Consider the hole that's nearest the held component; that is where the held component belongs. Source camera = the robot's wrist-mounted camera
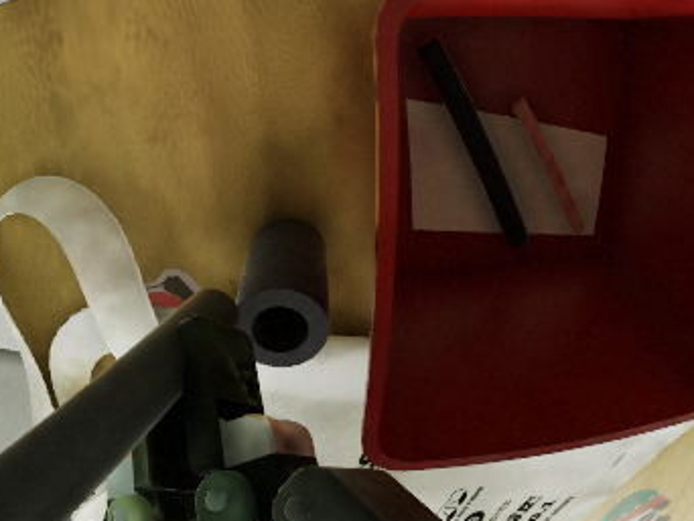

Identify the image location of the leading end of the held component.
(215, 311)
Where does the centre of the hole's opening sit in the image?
(279, 330)
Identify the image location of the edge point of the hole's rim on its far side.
(274, 352)
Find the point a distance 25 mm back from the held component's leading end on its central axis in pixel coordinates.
(179, 348)
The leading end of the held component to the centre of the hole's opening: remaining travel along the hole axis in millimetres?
15.0 mm
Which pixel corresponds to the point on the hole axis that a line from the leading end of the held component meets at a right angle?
(276, 358)
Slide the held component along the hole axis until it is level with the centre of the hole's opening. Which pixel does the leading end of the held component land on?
(223, 285)
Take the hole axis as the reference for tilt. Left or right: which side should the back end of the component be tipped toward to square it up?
Right
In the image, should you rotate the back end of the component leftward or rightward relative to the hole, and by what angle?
Rightward, 13°
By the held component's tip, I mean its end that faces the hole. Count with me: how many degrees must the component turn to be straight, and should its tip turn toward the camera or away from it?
8 degrees, toward the camera.
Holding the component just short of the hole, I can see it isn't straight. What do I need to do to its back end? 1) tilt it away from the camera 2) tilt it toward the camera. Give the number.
1
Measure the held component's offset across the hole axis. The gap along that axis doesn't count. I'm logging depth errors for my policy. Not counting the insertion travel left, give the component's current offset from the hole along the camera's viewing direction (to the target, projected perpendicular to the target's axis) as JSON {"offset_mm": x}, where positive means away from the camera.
{"offset_mm": -13.2}
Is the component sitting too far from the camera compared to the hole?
No
